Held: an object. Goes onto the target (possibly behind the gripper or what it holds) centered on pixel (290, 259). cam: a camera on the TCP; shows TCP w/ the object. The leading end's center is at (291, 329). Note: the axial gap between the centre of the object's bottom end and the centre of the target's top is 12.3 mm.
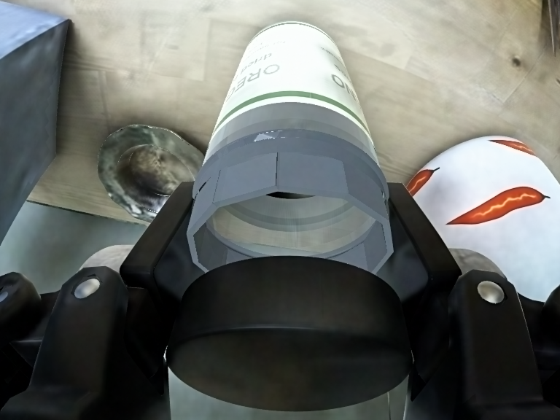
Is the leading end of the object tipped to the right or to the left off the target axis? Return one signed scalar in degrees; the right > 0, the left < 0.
1.0
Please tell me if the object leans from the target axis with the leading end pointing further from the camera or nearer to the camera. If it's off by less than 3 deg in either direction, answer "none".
further
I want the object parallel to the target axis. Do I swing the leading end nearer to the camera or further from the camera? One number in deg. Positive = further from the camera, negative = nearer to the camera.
-12.7
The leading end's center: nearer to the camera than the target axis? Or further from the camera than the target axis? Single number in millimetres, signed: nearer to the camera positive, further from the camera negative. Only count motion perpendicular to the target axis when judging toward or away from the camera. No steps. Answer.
-11.2
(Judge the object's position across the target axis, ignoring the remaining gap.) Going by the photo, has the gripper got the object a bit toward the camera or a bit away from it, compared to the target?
A bit away from the camera, 11.2 mm.
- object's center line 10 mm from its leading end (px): (290, 369)
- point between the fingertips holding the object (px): (291, 209)
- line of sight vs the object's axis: 61.0 deg
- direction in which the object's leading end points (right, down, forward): [0.04, -0.61, 0.79]
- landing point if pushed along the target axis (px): (291, 282)
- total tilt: 12.7 deg
